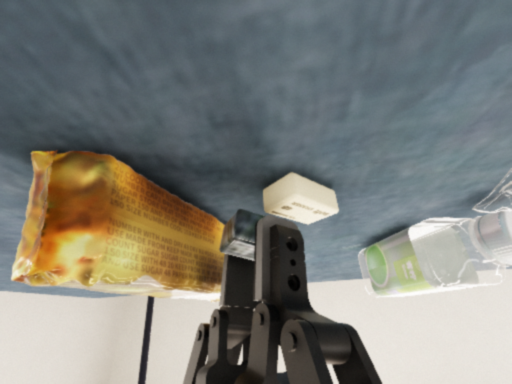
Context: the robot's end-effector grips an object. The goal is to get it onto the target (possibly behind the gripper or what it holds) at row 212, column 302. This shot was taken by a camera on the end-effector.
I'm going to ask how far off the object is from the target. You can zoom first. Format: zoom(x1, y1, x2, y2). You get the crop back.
zoom(140, 70, 380, 310)
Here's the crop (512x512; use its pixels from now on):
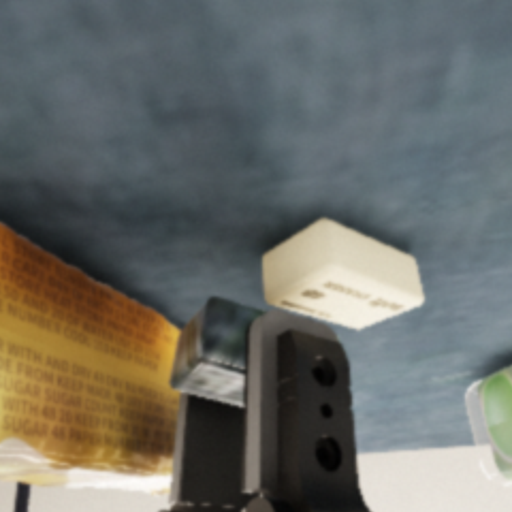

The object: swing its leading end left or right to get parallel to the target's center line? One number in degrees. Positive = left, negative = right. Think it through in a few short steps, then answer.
Leading end at x=256, y=331
10 mm back along its center line: x=252, y=367
If it were straight, that would be at x=258, y=368
The difference has a component of 5.4 px left
At about 3.93 px/mm, that's 5.4 / 3.93 = 1.4 mm
Its back end leans asin(1.4 / 10) = 8° that way, so its leading end points right
Final answer: +8

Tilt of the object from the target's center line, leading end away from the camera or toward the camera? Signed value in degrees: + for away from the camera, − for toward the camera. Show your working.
Leading end at x=256, y=331
10 mm back along its center line: x=252, y=367
If it were straight, that would be at x=258, y=368
The difference has a component of 1.3 px toward the camera
At about 1.19 px/mm, that's 1.3 / 1.19 = 1.1 mm
Its back end leans asin(1.1 / 10) = 6° that way, so its leading end points away from the camera
Final answer: +6

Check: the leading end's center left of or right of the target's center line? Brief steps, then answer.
Leading end at x=256, y=331, target at x=346, y=304
Gap along the axis ≈ 8.3 mm
Pushed straight on, it lands at x=255, y=302
Its miss has a component of 90.8 px left
Scale that way ≈ 3.65 px/mm
Offset = 90.8 / 3.65 = 24.9 mm
Final answer: Left

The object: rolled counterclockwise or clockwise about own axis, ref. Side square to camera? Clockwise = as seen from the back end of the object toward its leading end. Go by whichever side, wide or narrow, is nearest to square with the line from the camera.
Clockwise

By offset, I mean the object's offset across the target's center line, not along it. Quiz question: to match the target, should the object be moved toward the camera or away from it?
Away from it

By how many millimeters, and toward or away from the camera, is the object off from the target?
7.5 mm toward the camera.

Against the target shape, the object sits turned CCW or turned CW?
CCW
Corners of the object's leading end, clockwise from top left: x=211, y=290, x=342, y=331, x=292, y=363, x=177, y=332
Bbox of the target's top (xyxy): [262, 269, 427, 331]
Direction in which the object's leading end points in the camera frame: [0.11, -0.83, 0.55]
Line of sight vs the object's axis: 65 deg
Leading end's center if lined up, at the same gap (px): x=350, y=333
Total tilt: 10 deg
